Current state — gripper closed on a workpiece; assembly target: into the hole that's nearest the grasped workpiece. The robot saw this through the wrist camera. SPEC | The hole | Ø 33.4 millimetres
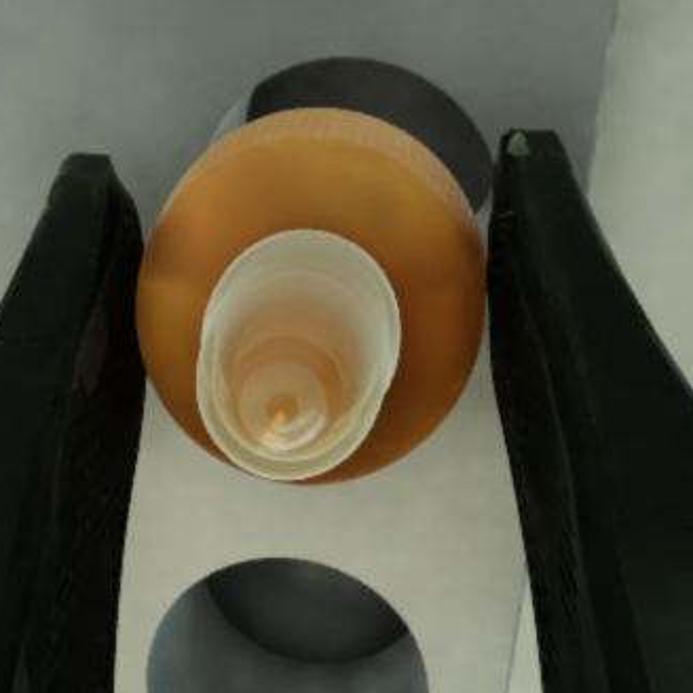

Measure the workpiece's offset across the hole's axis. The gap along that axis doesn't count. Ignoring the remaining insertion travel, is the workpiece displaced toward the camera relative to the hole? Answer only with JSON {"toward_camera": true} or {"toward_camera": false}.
{"toward_camera": false}
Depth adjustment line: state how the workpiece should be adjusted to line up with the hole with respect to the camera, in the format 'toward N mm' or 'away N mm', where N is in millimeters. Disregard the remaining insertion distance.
toward 1.9 mm
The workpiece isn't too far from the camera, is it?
Yes, it is.
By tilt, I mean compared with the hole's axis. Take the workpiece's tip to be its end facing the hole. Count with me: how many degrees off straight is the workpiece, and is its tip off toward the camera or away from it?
13 degrees, away from the camera.
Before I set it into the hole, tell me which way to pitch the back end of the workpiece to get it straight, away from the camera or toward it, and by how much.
Away from the camera by 13°
